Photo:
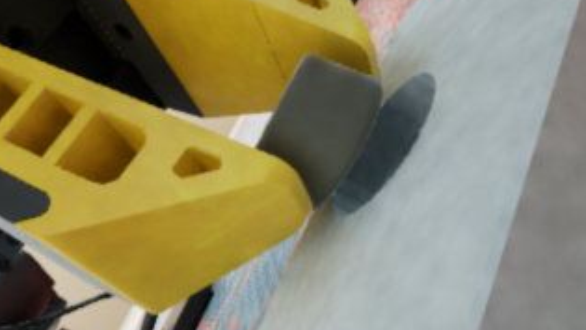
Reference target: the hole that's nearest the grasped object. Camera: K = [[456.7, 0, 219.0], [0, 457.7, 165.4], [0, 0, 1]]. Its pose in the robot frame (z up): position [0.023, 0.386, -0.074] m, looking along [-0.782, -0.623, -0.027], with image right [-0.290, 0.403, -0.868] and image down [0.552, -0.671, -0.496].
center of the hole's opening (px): (378, 144)
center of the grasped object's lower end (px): (345, 149)
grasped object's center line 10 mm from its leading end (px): (294, 122)
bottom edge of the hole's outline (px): (334, 212)
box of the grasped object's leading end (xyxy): [309, 82, 387, 214]
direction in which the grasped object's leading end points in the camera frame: [0.88, 0.46, -0.04]
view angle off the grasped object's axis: 79.4°
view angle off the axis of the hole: 73.1°
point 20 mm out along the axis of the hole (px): (272, 82)
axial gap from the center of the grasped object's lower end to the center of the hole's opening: 3.0 mm
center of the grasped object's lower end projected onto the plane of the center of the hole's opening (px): (360, 157)
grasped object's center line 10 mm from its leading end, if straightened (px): (295, 120)
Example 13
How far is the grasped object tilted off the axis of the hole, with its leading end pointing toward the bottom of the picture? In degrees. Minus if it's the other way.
-2.7
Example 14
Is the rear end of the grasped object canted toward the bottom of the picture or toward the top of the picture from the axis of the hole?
down
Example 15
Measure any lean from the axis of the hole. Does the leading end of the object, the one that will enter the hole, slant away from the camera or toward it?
toward
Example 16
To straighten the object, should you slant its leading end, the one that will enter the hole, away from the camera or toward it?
away
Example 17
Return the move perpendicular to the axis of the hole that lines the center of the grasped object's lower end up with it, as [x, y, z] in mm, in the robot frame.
[2.7, 5.2, 0.0]
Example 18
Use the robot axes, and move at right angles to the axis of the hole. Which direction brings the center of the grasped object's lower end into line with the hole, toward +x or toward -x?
+x
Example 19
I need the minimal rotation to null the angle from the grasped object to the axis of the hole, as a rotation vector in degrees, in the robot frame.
[-4, 2, 0]
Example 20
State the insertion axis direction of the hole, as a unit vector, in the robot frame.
[0.00, 0.00, -1.00]
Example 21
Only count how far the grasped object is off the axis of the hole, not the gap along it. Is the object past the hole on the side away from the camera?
Yes
